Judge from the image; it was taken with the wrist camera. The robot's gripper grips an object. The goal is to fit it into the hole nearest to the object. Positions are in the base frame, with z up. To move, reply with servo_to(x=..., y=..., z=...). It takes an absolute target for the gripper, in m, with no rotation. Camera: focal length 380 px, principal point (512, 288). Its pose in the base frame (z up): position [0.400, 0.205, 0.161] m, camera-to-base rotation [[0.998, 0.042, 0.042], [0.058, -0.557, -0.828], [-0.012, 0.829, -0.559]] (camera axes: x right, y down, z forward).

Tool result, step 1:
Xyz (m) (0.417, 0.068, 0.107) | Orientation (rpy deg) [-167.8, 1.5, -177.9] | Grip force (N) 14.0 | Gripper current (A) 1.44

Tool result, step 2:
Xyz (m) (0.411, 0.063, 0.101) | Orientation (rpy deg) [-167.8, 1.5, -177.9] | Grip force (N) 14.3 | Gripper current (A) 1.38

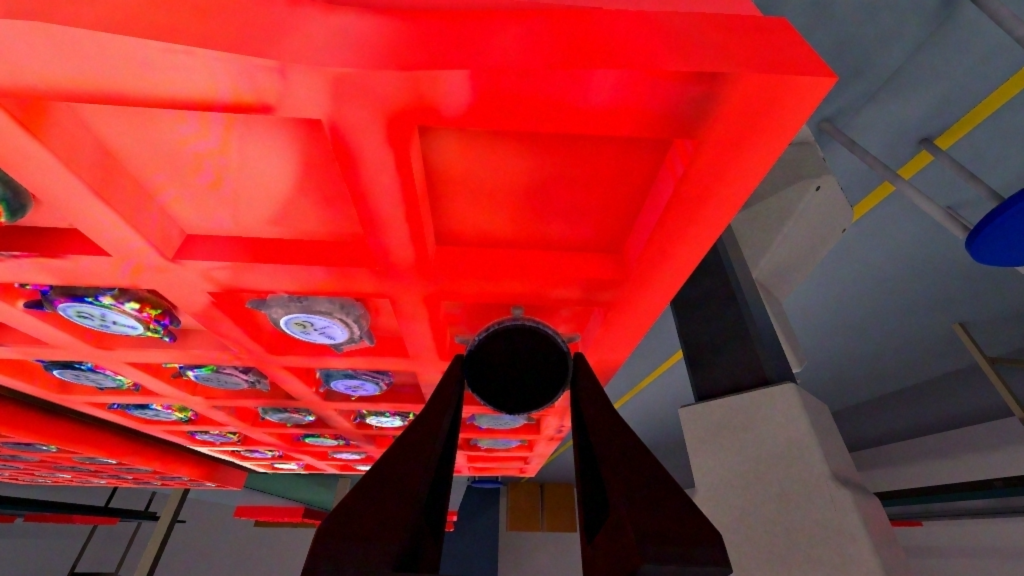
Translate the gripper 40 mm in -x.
servo_to(x=0.371, y=0.063, z=0.101)
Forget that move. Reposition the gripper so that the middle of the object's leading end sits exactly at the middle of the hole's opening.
servo_to(x=0.412, y=0.057, z=0.088)
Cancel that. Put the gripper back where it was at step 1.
servo_to(x=0.417, y=0.068, z=0.107)
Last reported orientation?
[-167.8, 1.5, -177.9]
